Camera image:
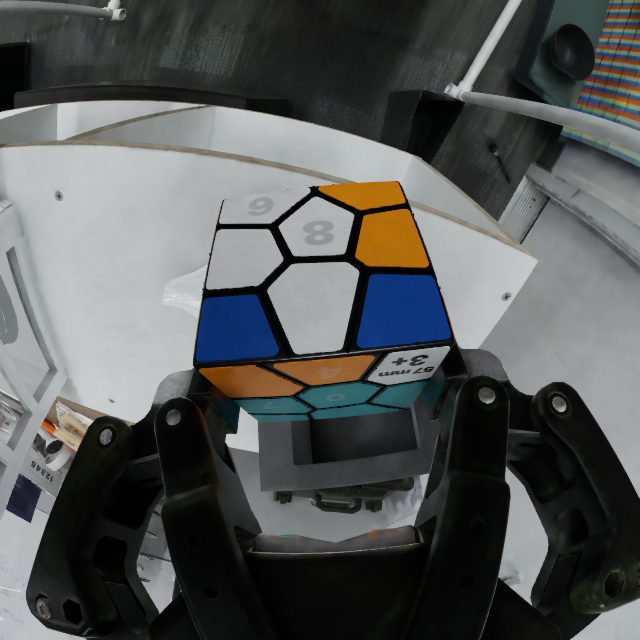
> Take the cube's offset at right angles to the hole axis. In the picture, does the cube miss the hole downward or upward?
It misses upward in the picture.
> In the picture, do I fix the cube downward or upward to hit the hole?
Fix it downward in the picture.
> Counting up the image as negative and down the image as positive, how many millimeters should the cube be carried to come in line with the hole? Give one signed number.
+11 mm
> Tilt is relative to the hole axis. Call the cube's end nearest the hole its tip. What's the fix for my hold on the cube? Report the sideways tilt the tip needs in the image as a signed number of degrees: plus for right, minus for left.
10°
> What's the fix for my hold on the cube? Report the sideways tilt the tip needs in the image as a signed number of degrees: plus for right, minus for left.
10°
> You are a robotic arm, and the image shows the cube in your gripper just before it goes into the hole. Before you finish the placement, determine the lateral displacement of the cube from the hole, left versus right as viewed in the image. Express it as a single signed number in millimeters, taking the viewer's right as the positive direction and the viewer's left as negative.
-1 mm
